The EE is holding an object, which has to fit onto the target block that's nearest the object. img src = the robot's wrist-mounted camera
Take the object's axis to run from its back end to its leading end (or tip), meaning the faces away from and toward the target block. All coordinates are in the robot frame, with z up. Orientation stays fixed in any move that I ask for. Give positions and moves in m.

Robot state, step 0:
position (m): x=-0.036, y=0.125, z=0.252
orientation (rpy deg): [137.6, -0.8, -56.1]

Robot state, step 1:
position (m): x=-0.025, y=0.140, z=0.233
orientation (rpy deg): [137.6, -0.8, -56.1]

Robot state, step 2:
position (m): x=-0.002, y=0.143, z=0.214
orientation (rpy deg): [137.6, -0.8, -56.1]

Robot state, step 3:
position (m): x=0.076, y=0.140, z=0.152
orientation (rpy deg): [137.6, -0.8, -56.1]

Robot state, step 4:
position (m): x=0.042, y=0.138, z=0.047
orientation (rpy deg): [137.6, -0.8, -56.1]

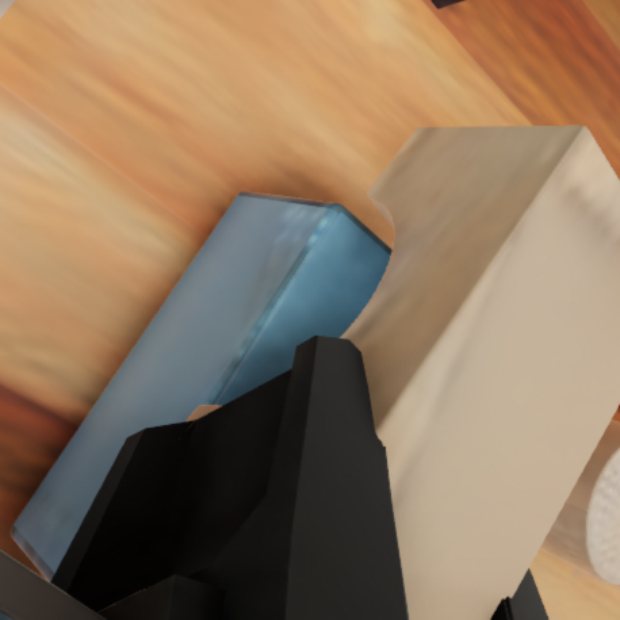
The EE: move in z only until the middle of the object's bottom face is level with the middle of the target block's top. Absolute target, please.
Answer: x=0.042, y=0.138, z=0.042
